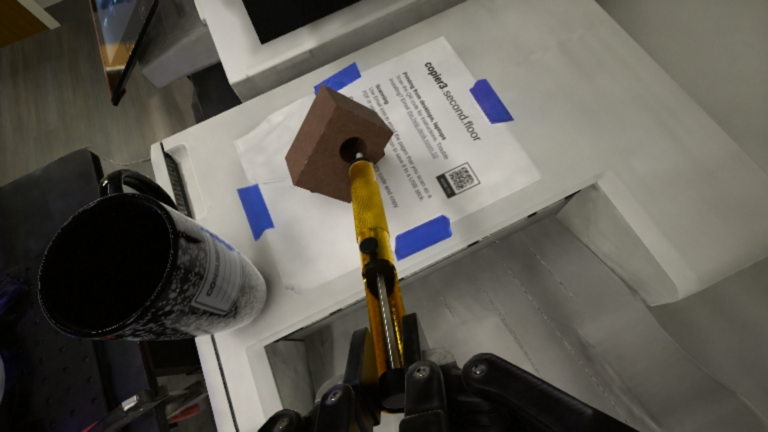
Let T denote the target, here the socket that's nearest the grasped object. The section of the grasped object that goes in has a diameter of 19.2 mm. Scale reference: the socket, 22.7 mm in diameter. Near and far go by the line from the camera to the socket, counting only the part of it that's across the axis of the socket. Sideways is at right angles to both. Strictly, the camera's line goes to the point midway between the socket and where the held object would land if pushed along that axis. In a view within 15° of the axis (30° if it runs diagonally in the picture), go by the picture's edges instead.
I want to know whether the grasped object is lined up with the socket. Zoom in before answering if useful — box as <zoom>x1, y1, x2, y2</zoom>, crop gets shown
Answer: <zoom>320, 110, 420, 210</zoom>
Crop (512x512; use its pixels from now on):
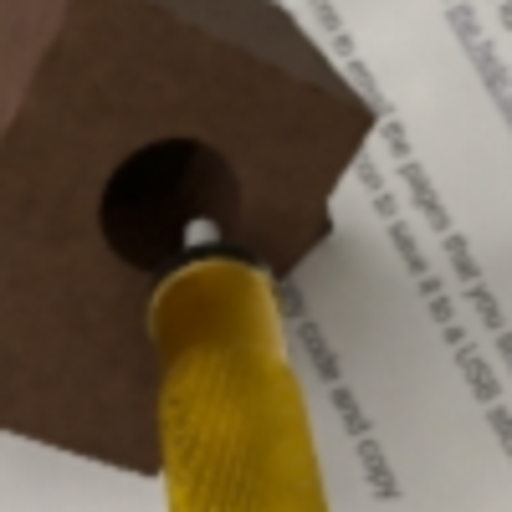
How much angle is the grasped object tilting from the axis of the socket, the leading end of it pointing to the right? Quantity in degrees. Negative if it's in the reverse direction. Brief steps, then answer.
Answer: Leading end at (201, 233)
50 mm back along its center line: (233, 426)
If it were straight, that would be at (311, 405)
The difference has a component of 76.6 px to the left
At about 7.42 px/mm, that's 76.6 / 7.42 = 10.3 mm
Its back end leans asin(10.3 / 50) = 12° that way, so its leading end points to the right
So: +12
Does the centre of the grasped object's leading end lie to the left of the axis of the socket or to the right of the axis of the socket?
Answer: Right
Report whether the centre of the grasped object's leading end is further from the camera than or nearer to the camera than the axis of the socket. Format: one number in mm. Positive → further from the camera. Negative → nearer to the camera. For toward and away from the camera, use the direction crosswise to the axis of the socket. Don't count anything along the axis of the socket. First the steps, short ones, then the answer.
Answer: Leading end at (201, 233), socket at (171, 207)
Gap along the axis ≈ 1.1 mm
Pushed straight in, it lands at (199, 229)
Its miss has a component of 34.2 px further from the camera
Scale that way ≈ 5.58 px/mm
Offset = 34.2 / 5.58 = 6.1 mm
So: +6.1
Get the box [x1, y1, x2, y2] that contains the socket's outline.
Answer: [99, 138, 241, 272]
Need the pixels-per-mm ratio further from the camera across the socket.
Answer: 5.7
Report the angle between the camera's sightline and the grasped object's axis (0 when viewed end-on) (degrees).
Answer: 31
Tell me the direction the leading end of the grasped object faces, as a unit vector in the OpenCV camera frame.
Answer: [-0.14, -0.65, 0.75]
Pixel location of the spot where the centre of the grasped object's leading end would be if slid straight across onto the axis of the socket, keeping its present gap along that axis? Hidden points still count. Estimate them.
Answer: (173, 210)
